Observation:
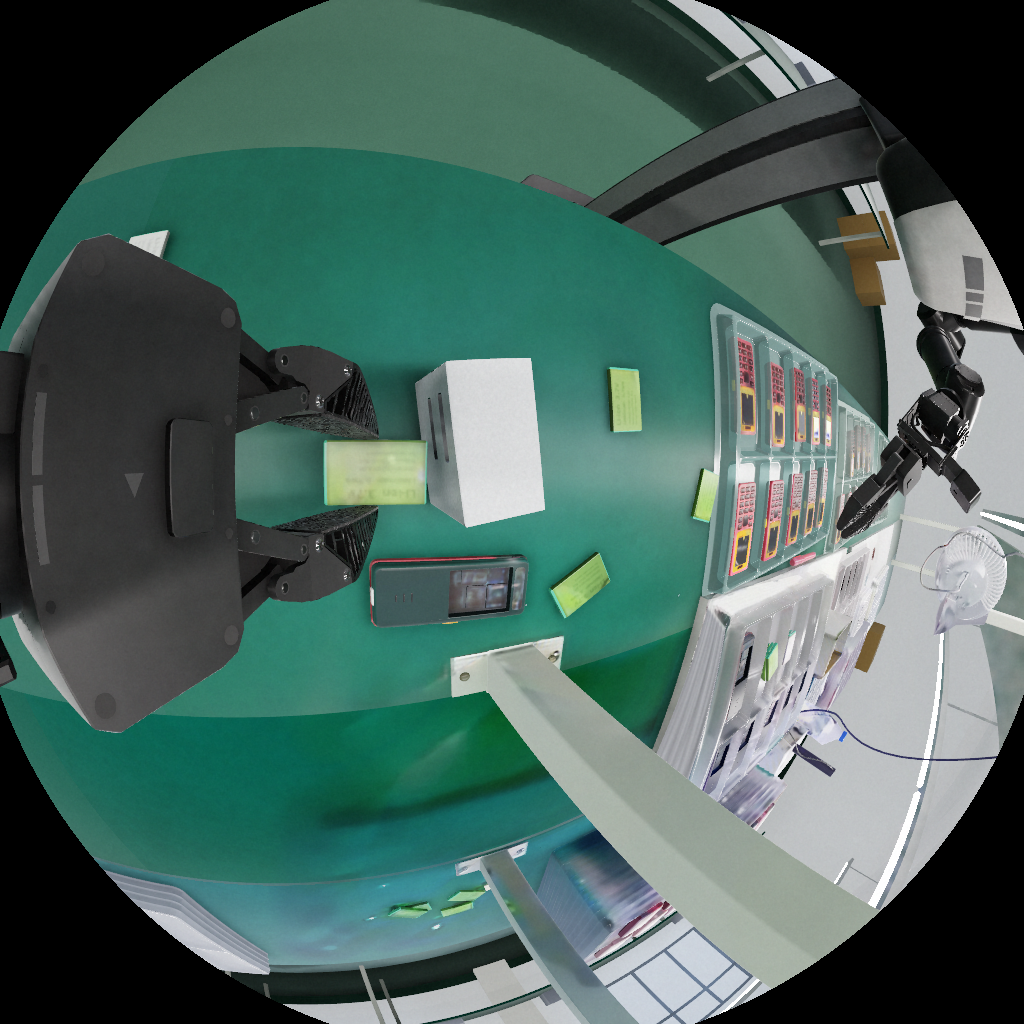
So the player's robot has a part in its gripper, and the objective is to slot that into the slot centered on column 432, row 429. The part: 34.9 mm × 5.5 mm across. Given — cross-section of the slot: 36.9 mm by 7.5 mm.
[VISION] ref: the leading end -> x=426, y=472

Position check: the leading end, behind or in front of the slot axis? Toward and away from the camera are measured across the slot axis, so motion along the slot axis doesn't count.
In front
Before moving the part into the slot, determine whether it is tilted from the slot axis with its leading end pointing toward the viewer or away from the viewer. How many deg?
7 deg toward
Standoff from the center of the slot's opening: 10.0 mm
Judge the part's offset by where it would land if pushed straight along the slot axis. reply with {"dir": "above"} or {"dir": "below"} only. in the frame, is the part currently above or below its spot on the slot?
{"dir": "below"}
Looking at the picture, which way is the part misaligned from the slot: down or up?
Down
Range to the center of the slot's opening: 22.0 cm
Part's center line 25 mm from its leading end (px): x=380, y=472
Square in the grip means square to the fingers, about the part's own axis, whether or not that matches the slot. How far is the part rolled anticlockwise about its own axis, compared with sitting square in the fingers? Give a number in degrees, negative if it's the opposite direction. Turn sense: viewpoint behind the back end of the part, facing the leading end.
-5
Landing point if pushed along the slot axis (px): x=443, y=469
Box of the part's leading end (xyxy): [425, 440, 427, 504]
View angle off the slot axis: 76 deg
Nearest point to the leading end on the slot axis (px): x=415, y=431
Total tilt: 12 deg
